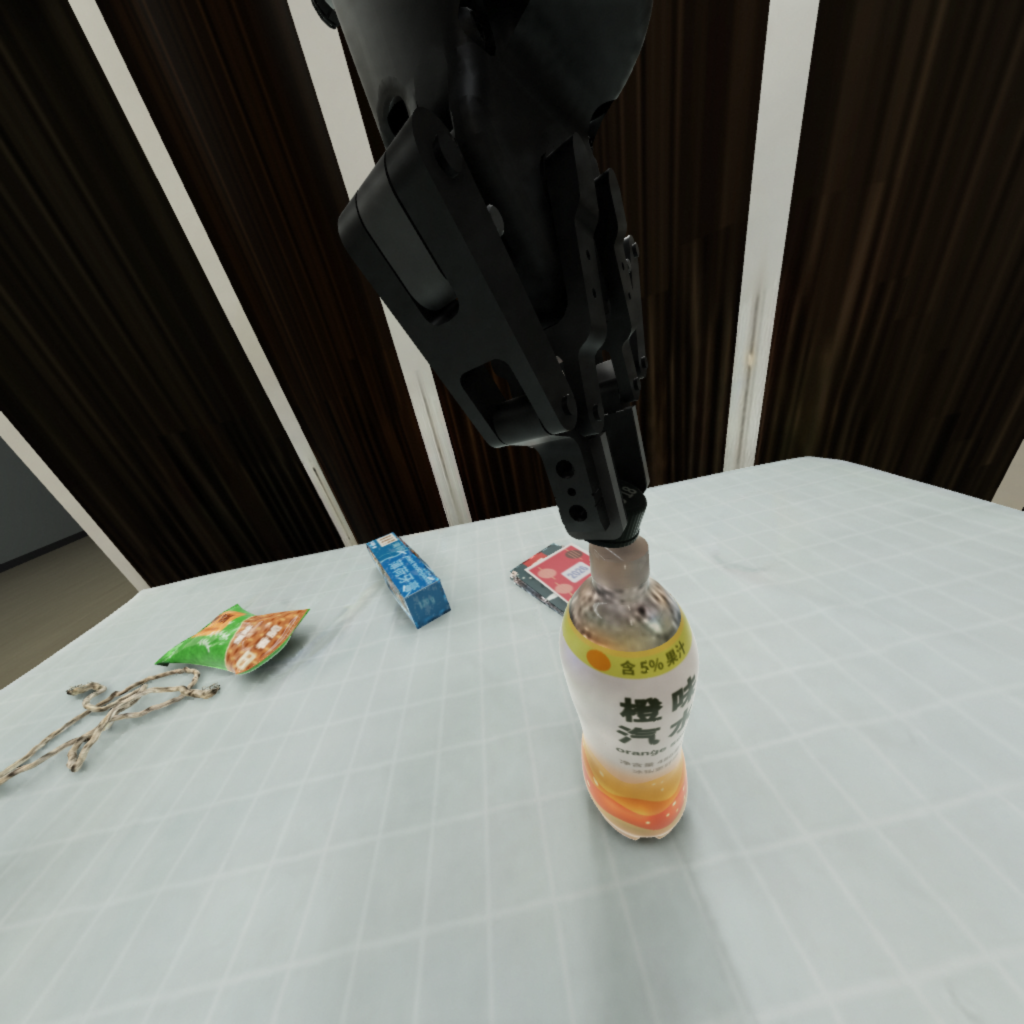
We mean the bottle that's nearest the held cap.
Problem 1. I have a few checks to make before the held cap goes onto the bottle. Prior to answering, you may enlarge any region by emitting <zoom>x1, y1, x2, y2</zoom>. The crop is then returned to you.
<zoom>510, 460, 650, 600</zoom>
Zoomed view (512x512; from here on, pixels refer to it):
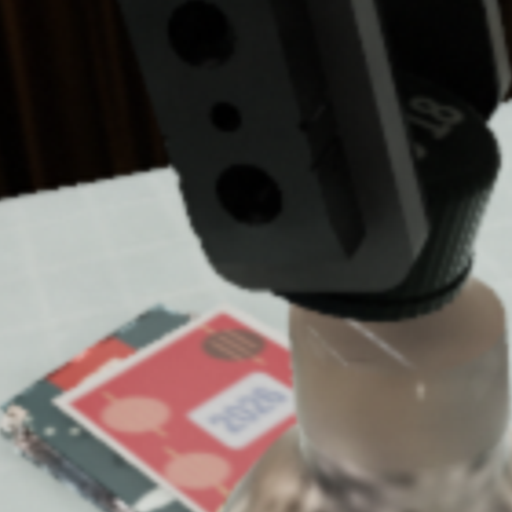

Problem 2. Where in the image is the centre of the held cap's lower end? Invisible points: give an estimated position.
(336, 236)

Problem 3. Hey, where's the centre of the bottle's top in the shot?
(393, 313)

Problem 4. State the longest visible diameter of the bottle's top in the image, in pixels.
218

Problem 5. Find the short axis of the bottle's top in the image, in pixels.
116

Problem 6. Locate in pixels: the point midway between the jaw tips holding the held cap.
(362, 138)

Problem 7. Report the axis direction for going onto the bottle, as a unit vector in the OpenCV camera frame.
[0.19, 0.88, 0.43]

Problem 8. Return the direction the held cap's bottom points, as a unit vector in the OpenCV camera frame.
[-0.08, 0.81, 0.58]

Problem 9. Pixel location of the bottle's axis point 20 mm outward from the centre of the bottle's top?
(385, 164)

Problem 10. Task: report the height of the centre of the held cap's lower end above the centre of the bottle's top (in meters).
0.010

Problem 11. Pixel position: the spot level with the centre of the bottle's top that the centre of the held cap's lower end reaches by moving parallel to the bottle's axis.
(341, 306)

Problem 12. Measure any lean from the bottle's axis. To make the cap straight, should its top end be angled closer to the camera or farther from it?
It should be angled farther from the camera.

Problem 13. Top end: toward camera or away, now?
toward

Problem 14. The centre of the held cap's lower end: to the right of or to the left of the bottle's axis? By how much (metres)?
0.006 m left

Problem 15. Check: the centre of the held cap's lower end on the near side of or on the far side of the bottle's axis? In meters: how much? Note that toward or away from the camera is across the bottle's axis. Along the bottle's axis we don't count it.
0.002 m to the far side
